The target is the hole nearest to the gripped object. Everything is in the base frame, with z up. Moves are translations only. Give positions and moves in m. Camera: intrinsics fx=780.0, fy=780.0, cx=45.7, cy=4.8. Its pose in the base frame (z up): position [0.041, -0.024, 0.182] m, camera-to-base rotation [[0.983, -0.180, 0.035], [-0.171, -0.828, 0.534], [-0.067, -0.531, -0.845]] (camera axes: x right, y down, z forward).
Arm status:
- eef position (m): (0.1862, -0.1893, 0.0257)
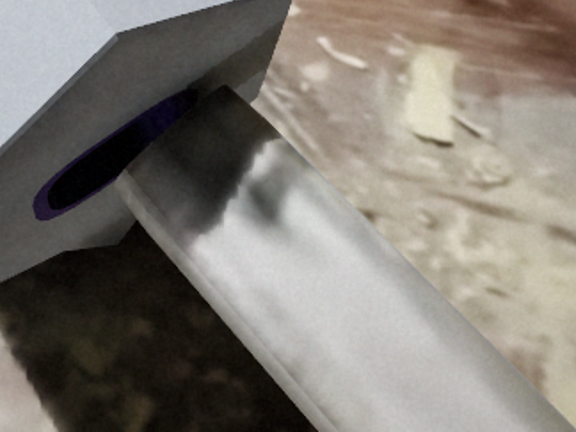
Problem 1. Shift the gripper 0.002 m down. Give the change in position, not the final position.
(0.0000, 0.0000, -0.0020)
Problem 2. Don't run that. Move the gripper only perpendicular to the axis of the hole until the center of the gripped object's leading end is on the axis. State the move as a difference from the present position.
(-0.0077, -0.0034, -0.0022)
